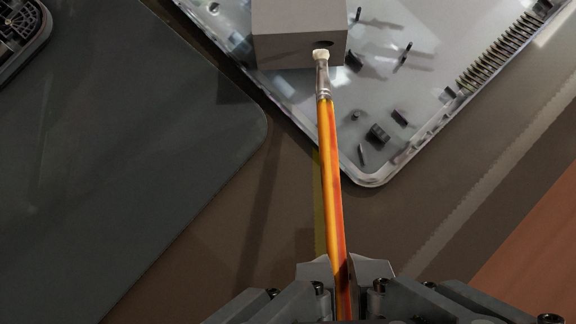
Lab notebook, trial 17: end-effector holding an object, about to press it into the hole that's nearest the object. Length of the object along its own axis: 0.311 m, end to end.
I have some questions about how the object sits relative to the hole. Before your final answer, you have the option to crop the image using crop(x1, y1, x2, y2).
crop(270, 20, 370, 120)
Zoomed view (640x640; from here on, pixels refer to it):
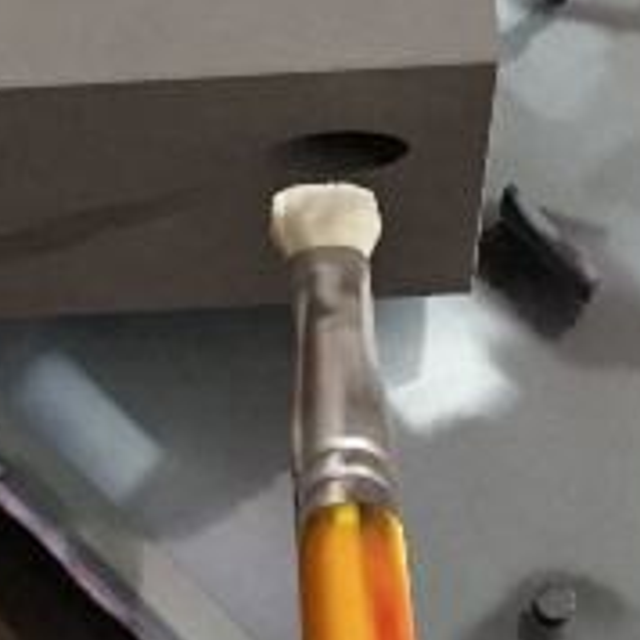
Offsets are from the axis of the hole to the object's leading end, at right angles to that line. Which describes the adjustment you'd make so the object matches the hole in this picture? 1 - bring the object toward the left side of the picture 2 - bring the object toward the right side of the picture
2
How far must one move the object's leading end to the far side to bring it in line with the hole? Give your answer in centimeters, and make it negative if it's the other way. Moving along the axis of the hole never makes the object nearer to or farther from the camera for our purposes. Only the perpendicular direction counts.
0.18
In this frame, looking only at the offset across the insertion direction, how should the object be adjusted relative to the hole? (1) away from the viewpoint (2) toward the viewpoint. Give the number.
1
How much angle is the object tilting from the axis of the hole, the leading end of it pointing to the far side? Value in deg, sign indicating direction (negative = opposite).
18
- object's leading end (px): (322, 186)
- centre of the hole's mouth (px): (337, 152)
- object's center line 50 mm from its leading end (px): (353, 589)
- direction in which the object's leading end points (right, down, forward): [-0.01, -0.78, 0.63]
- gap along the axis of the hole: 0.45 cm
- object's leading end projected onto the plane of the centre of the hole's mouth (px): (319, 143)
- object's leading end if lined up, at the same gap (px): (340, 195)
